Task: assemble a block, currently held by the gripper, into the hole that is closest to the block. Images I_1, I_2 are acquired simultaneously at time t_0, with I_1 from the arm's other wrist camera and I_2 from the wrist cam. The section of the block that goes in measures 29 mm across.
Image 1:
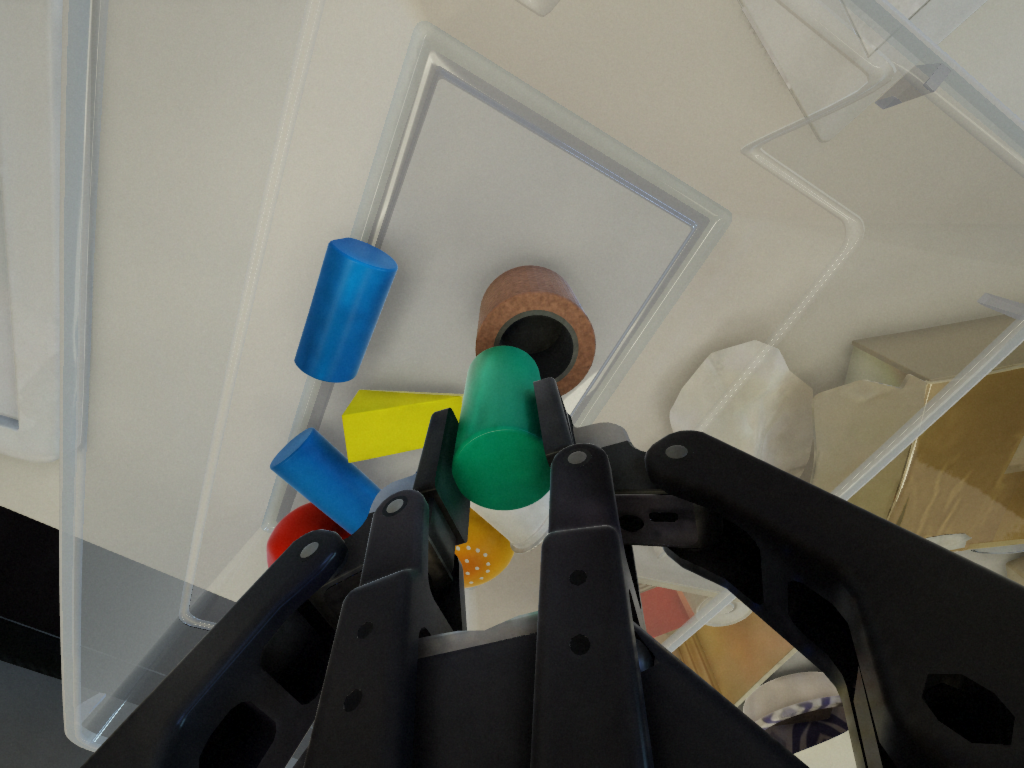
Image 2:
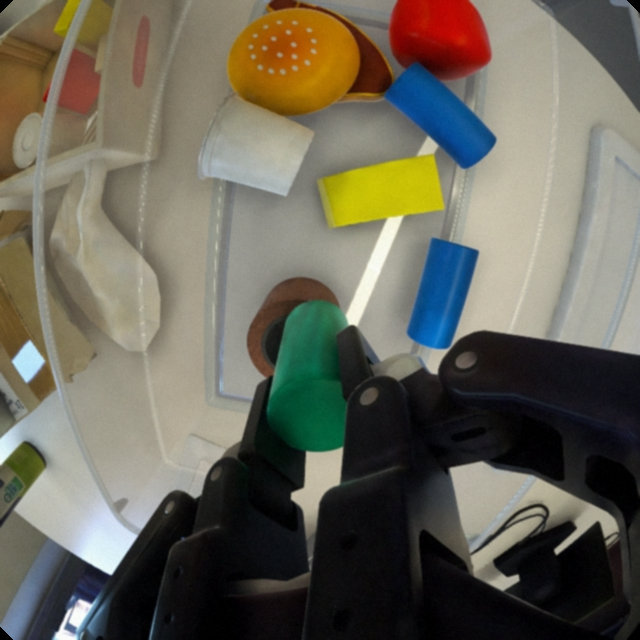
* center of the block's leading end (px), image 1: (503,377)
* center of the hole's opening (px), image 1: (535,351)
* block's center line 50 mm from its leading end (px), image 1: (504,453)
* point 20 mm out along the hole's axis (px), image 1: (540,373)
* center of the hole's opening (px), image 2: (296,347)
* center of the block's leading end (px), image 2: (316,329)
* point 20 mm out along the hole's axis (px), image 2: (292,367)
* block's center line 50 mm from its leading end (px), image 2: (317,395)
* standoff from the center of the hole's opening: 7 mm
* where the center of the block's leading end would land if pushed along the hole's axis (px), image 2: (317,324)
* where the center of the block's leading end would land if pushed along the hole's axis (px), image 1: (503,370)

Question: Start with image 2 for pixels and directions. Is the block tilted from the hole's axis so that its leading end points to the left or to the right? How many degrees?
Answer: left, 1°

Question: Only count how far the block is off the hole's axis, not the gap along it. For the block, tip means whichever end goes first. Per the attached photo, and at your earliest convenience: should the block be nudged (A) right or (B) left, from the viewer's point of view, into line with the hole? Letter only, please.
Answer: B

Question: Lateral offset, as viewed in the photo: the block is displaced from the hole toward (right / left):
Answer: Right

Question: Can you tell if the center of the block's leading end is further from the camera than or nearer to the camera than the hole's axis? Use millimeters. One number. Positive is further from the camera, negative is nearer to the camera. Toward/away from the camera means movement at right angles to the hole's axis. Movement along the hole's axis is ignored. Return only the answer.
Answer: -13

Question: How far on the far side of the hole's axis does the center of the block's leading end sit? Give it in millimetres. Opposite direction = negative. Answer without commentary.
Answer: -13

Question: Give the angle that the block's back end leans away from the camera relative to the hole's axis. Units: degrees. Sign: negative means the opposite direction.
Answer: 1

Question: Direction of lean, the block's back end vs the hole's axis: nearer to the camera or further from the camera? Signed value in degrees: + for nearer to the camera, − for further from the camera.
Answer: -1
